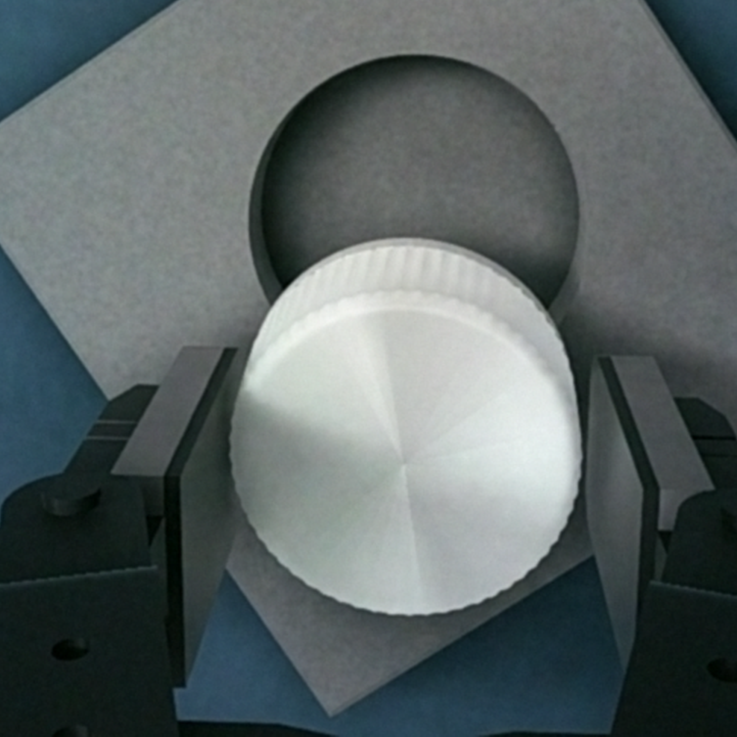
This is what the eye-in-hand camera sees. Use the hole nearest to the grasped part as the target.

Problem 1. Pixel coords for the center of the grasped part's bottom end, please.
[410, 392]

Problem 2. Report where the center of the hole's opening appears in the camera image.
[417, 227]

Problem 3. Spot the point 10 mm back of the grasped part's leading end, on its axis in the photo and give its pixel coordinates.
[407, 428]

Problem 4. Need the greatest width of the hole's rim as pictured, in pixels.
344 px

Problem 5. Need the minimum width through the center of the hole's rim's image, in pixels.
335 px

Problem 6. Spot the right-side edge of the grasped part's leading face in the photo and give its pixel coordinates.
[574, 394]

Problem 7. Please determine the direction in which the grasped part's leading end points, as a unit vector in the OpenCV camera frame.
[0.04, -0.25, 0.97]

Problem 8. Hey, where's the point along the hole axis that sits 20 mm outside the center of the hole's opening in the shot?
[414, 254]

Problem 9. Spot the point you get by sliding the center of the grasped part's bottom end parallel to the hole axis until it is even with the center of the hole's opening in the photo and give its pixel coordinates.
[411, 380]

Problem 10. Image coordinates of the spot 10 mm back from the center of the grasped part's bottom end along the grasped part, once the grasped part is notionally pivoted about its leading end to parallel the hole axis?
[408, 416]

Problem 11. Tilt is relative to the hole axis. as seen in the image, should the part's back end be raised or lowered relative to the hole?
it should be raised.

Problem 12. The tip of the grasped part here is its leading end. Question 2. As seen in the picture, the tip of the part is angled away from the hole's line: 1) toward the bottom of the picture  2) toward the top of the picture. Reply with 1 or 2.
2

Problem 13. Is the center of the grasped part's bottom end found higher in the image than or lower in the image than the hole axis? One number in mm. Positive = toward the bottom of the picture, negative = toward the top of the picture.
20.2

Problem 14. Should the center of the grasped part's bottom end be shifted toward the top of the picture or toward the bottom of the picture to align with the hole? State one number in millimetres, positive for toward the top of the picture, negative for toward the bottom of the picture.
20.2

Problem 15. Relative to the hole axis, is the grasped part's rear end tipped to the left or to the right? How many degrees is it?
0°

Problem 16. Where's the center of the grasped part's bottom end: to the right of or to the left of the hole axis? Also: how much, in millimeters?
Left, 0.8 mm

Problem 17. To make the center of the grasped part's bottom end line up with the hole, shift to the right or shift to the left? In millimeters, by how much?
Right, 0.8 mm
